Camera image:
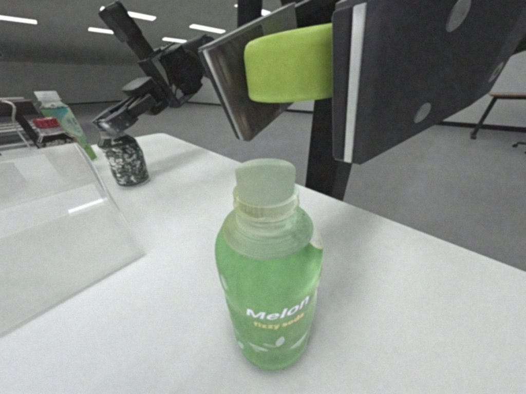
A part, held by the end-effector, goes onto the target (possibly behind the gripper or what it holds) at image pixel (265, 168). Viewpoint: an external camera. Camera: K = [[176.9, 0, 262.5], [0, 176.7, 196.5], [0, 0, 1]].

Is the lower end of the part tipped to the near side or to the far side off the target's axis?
Far side
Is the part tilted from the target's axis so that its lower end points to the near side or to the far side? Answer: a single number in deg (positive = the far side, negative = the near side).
6
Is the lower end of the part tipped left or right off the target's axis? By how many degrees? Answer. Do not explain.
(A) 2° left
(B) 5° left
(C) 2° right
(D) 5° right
D
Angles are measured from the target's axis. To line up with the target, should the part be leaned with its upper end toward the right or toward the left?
Its upper end should be leaned toward the right.
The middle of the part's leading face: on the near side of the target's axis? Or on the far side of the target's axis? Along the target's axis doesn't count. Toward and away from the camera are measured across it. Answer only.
Near side
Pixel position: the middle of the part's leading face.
[303, 89]
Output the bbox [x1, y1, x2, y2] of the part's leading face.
[249, 79, 365, 102]
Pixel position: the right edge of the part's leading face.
[362, 82]
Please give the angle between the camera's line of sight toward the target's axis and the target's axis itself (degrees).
66°
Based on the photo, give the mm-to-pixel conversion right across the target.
2.3
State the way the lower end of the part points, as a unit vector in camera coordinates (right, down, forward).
[0.12, 0.78, 0.62]
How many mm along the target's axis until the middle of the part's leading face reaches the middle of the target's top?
29.2 mm
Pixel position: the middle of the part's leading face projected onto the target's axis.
[263, 89]
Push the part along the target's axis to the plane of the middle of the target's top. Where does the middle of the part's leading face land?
[296, 181]
